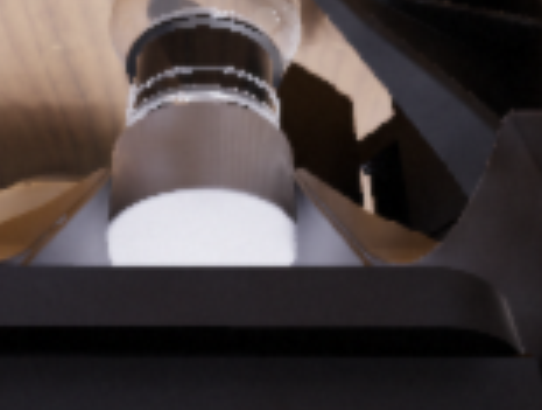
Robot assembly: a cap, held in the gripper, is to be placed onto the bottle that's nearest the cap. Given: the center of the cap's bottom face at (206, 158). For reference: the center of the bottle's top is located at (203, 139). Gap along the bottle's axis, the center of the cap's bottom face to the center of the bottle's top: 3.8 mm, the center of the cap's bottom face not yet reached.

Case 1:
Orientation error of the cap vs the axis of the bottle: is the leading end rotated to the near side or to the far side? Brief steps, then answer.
If it were straight, the cap would be seen about 60° from end-on
It's seen about 57° from end-on
Its back end leans 60 - 57 = 3° to the near side, so its leading end points to the far side
=> far side
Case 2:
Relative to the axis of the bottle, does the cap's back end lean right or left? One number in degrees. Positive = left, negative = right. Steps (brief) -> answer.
Leading end at (206, 158)
10 mm back along its center line: (206, 205)
If it were straight, that would be at (205, 207)
The difference has a component of 0.9 px right
At about 5.09 px/mm, that's 0.9 / 5.09 = 0.2 mm
Its back end leans asin(0.2 / 10) = 1° that way, so its leading end points left
=> -1
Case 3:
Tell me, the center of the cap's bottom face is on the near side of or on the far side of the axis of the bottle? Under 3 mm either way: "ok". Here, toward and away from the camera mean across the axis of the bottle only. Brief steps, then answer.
Leading end at (206, 158), bottle at (203, 139)
Gap along the axis ≈ 3.8 mm
Pushed straight on, it lands at (206, 140)
Its miss has a component of 1.0 px to the far side
Scale that way ≈ 2.7 px/mm
Offset = 1.0 / 2.7 = 0.4 mm
=> ok
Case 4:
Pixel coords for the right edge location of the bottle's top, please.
(281, 141)
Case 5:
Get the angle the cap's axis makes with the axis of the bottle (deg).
3
